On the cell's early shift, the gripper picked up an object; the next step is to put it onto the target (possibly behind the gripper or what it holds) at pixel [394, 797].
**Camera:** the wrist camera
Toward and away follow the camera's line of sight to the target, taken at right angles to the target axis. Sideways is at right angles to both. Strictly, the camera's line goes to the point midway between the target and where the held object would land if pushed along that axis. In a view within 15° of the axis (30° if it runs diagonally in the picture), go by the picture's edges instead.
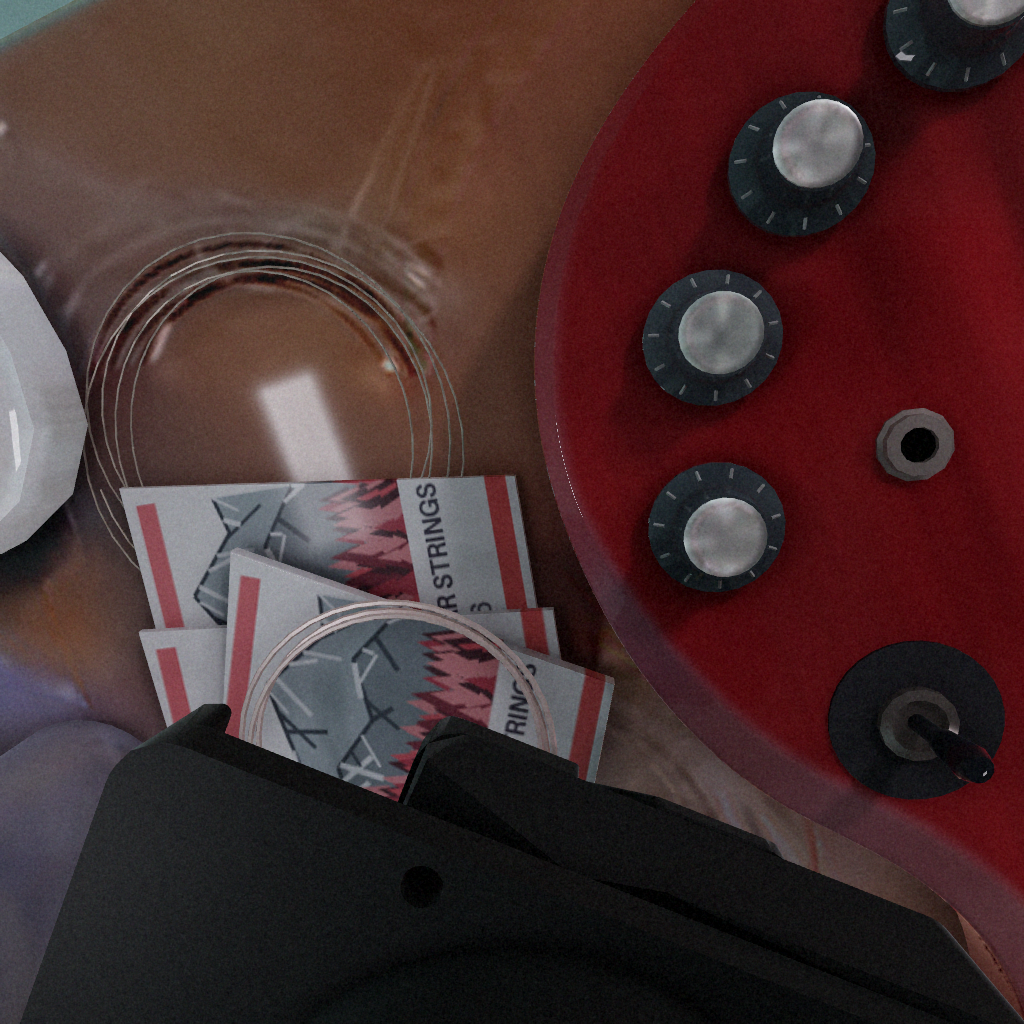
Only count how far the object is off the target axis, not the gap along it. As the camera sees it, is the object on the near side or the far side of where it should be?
the near side
